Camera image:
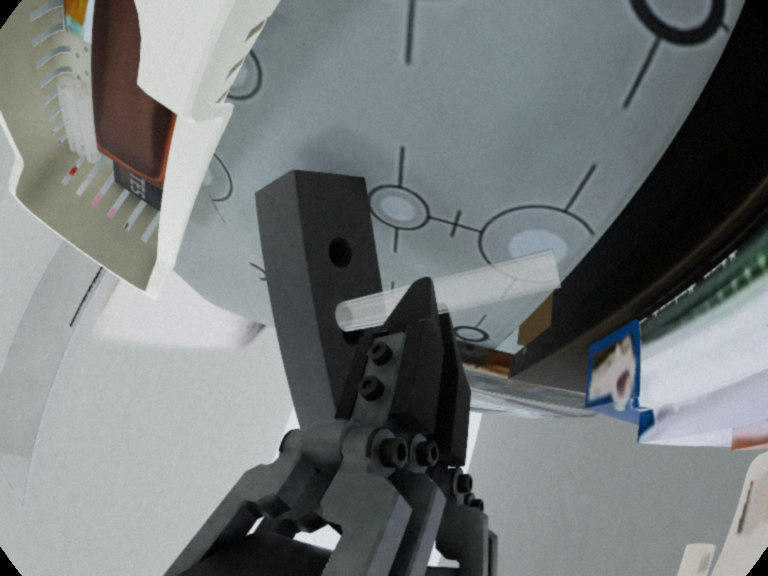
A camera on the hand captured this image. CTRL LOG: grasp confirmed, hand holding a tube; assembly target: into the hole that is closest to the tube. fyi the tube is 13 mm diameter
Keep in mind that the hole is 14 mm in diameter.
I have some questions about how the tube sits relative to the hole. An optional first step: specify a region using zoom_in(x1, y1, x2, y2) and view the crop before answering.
zoom_in(310, 250, 420, 360)
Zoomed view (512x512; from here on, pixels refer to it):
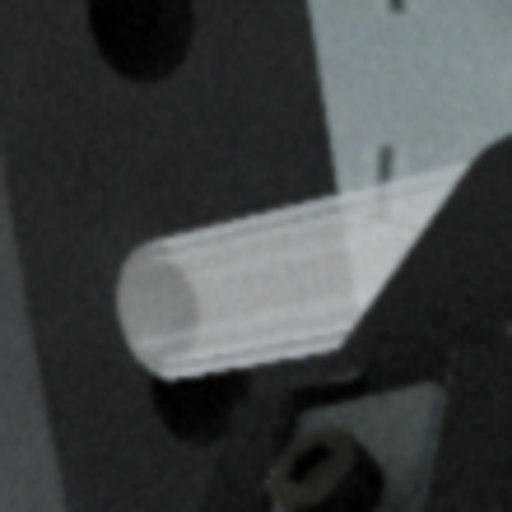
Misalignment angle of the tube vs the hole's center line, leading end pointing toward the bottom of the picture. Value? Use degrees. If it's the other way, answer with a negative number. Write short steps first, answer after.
Leading end at (164, 310)
20 mm back along its center line: (338, 272)
If it were straight, that would be at (325, 309)
The difference has a component of 38.1 px toward the top of the picture
At about 11.69 px/mm, that's 38.1 / 11.69 = 3.3 mm
Its tail end leans asin(3.3 / 20) = 9° that way, so its leading end points toward the bottom of the picture
So: +9
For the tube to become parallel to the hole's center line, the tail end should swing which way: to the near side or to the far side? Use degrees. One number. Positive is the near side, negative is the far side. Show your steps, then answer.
If it were straight, the tube would be seen about 43° from end-on
It's seen about 50° from end-on
Its tail end leans 50 - 43 = 7° to the far side, so its leading end points to the near side
So: +7
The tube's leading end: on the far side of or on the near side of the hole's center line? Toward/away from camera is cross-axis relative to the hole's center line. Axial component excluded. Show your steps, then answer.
Leading end at (164, 310), hole at (203, 376)
Gap along the axis ≈ 1.8 mm
Pushed straight in, it lands at (151, 310)
Its miss has a component of 52.7 px to the near side
Scale that way ≈ 7.53 px/mm
Offset = 52.7 / 7.53 = 7.0 mm
So: near side
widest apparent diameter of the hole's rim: 141 px
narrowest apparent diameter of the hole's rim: 101 px
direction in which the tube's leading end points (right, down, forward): [-0.82, 0.22, 0.53]
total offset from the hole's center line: 9.4 mm
